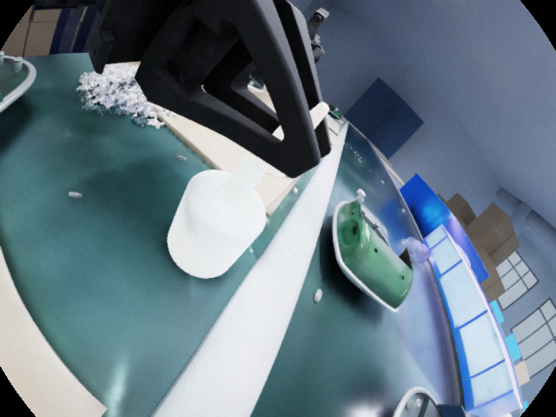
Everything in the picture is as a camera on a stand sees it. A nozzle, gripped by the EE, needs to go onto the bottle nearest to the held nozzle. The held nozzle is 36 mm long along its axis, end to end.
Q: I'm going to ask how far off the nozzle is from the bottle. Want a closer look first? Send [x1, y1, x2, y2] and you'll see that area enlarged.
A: [220, 90, 360, 230]
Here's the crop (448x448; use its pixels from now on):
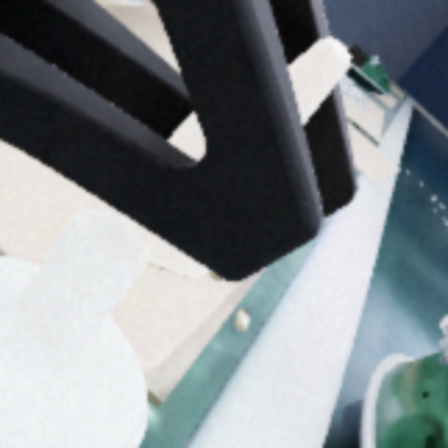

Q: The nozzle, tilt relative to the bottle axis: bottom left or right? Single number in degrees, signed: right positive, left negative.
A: -4

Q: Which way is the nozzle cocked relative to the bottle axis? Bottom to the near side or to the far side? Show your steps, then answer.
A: If it were straight, the nozzle would be seen about 67° from end-on
It's seen about 59° from end-on
Its rear end leans 67 - 59 = 8° to the near side, so its bottom points to the far side
=> far side

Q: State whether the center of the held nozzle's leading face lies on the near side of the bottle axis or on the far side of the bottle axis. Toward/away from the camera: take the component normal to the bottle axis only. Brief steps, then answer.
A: Bottom at (168, 229), bottle at (113, 237)
Gap along the axis ≈ 4.2 mm
Pushed straight on, it lands at (151, 250)
Its miss has a component of 12.9 px to the far side
Scale that way ≈ 2.97 px/mm
Offset = 12.9 / 2.97 = 4.3 mm
=> far side

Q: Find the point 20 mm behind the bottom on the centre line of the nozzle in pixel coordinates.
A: (259, 135)

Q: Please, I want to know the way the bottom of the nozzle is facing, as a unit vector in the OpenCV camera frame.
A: [-0.61, 0.51, 0.61]

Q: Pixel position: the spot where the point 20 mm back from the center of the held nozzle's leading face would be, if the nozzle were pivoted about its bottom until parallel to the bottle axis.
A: (253, 122)
